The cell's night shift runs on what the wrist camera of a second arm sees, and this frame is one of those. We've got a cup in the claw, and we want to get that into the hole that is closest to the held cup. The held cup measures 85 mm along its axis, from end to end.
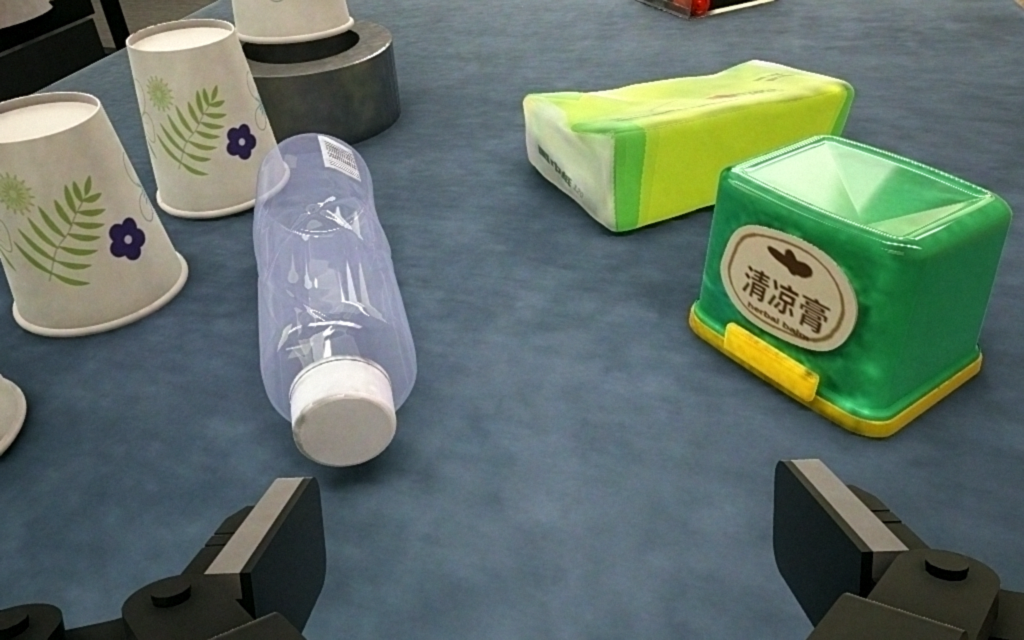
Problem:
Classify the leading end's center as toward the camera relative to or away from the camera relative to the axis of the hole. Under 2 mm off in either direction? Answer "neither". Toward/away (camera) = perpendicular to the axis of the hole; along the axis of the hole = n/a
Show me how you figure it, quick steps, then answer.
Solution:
Leading end at (292, 30), hole at (298, 43)
Gap along the axis ≈ 9.4 mm
Pushed straight in, it lands at (296, 45)
Its miss has a component of 1.7 px toward the camera
Scale that way ≈ 0.47 px/mm
Offset = 1.7 / 0.47 = 3.6 mm
Final answer: toward
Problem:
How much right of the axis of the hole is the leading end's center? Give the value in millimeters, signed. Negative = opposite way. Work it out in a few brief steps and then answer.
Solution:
Leading end at (292, 30), hole at (298, 43)
Gap along the axis ≈ 9.4 mm
Pushed straight in, it lands at (296, 45)
Its miss has a component of 3.1 px left
Scale that way ≈ 1.61 px/mm
Offset = 3.1 / 1.61 = 1.9 mm
Final answer: -1.9
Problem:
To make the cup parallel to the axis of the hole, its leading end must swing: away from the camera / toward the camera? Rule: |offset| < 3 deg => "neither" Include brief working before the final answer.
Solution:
If it were straight, the cup would be seen about 75° from end-on
It's seen about 79° from end-on
Its back end leans 79 - 75 = 4° away from the camera, so its leading end points toward the camera
Final answer: away
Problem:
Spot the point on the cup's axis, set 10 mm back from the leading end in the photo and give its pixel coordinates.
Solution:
(289, 13)
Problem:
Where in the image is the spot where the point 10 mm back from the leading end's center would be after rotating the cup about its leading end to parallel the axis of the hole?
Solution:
(289, 14)
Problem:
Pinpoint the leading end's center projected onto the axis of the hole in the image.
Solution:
(295, 28)
